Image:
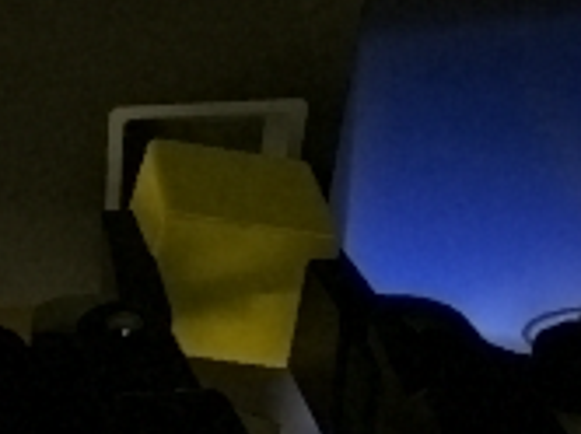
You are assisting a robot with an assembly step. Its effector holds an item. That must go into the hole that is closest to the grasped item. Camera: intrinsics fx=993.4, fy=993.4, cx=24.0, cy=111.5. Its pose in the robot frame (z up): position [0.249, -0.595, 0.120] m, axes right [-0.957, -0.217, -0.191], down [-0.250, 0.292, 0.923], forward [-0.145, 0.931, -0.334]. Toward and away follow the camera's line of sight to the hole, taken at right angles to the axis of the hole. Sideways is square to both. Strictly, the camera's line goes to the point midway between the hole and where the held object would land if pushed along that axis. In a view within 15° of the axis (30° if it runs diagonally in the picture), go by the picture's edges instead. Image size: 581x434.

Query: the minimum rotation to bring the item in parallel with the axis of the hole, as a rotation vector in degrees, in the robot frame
[0, -3, -2]
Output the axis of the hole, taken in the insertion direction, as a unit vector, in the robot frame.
[0.07, 0.65, -0.75]
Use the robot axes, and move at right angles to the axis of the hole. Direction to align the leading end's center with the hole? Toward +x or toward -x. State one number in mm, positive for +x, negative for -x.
1
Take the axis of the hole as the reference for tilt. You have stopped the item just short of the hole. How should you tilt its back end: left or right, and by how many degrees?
Right, 2.9°
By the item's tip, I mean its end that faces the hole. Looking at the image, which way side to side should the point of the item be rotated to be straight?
Left
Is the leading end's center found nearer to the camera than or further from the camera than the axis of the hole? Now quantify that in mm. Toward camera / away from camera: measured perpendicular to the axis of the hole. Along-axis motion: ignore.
further, 3 mm
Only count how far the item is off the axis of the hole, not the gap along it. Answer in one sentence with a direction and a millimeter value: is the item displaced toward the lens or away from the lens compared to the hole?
It is displaced 3 mm away from the lens.
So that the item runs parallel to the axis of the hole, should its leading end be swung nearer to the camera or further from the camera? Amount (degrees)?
nearer, 1.8 degrees
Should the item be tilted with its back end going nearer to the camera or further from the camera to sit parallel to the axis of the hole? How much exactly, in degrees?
further, 1.8 degrees
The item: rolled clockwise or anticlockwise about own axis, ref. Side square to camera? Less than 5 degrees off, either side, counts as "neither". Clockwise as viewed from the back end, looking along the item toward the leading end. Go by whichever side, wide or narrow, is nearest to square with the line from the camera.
clockwise
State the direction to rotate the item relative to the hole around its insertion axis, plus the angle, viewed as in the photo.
counterclockwise, 11.5°
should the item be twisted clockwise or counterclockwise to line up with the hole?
counterclockwise
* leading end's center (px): (207, 212)
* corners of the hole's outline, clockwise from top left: (123, 119), (292, 111), (273, 241), (118, 250)
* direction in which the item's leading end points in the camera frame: [-0.01, -0.51, 0.86]
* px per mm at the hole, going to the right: 5.8
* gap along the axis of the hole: 4 mm
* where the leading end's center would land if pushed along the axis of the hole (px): (202, 196)
